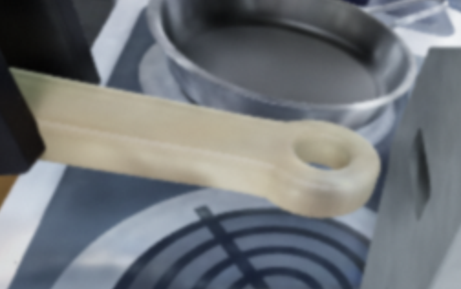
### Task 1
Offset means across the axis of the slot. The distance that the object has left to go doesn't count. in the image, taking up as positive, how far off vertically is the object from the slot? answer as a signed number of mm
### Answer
-3.1 mm
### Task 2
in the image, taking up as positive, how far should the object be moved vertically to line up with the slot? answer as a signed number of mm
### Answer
+3.1 mm
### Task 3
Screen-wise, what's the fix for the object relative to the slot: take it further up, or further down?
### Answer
Take it further up on the screen.
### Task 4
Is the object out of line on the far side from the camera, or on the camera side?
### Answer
On the camera side, 4.1 mm.
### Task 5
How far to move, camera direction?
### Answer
4.1 mm away from the camera.
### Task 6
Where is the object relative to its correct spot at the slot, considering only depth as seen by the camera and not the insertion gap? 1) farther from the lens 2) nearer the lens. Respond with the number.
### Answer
2
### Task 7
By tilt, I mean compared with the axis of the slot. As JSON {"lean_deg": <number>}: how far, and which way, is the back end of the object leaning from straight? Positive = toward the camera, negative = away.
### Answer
{"lean_deg": -4}
